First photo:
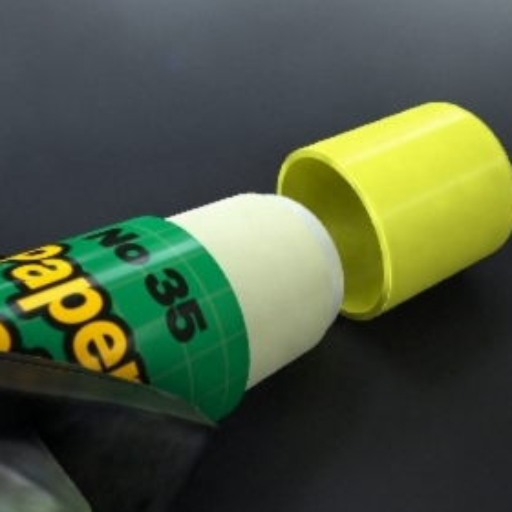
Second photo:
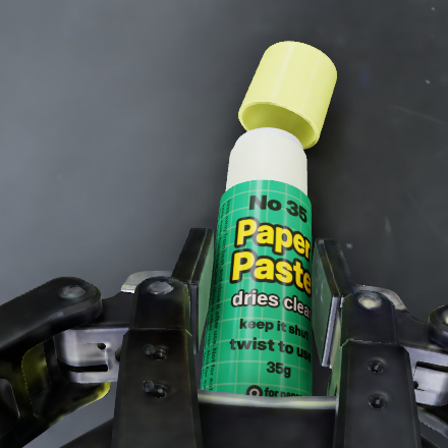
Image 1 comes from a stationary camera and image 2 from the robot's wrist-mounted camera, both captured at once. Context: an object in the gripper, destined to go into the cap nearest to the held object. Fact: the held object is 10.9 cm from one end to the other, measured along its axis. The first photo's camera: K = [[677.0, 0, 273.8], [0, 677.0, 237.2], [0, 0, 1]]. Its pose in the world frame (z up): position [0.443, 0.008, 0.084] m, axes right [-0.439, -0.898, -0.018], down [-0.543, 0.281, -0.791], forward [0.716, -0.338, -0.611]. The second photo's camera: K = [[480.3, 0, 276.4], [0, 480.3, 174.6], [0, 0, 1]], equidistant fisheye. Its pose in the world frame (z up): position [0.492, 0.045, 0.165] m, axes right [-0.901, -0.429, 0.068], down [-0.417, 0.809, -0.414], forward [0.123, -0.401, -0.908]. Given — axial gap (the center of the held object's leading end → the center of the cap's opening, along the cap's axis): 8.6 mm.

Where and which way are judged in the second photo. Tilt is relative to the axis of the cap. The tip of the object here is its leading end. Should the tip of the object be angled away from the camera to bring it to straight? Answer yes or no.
no
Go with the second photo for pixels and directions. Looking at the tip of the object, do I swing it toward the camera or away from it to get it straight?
Toward
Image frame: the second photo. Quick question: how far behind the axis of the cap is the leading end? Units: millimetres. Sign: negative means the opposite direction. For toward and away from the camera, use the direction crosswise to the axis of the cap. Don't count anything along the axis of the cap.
2.7
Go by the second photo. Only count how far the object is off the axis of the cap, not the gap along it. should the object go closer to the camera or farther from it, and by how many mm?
closer to the camera, 2.7 mm
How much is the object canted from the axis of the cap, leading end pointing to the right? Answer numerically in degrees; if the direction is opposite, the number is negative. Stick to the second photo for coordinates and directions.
-13
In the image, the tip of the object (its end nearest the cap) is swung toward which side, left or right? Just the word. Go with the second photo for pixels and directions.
left
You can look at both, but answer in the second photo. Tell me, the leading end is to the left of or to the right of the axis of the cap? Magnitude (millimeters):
Left, 0.2 mm
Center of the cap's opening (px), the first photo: (327, 236)
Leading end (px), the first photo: (283, 267)
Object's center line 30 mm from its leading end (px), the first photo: (139, 335)
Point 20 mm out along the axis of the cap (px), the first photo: (224, 283)
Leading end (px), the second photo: (268, 150)
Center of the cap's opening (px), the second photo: (277, 127)
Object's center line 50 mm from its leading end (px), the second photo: (261, 277)
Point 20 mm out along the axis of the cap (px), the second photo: (260, 175)
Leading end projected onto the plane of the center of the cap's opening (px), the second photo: (276, 130)
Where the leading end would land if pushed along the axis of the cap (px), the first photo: (325, 247)
